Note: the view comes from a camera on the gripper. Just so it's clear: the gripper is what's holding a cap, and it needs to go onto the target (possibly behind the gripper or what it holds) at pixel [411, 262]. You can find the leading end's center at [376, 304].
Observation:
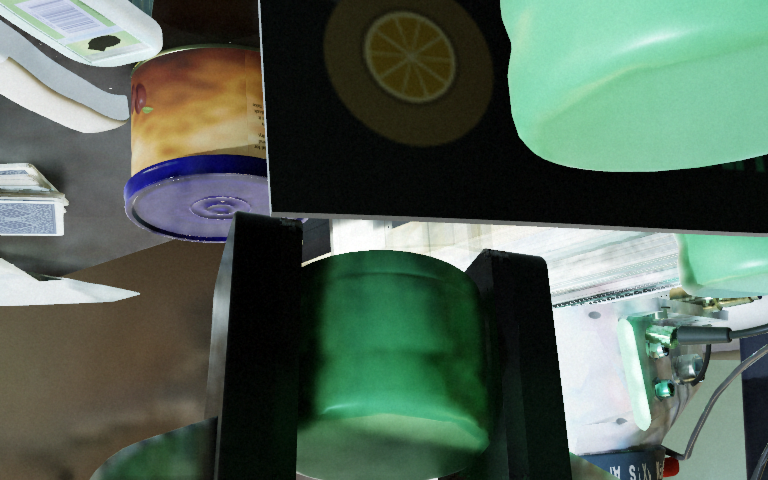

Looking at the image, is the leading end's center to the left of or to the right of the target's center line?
left
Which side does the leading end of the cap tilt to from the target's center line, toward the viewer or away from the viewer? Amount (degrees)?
20.0° away
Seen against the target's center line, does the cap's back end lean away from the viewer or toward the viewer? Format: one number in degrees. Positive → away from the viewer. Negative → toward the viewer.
-20.0
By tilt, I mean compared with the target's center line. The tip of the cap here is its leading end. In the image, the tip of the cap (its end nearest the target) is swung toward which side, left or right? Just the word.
right
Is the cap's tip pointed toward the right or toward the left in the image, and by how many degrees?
Toward the right, 2.0°
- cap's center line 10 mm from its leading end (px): [378, 380]
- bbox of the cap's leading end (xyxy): [272, 248, 481, 350]
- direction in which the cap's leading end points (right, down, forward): [-0.02, -0.84, 0.55]
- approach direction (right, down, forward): [-0.07, -0.97, 0.23]
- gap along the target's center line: 4.8 mm
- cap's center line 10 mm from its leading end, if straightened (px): [382, 387]
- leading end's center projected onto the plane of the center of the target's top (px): [374, 265]
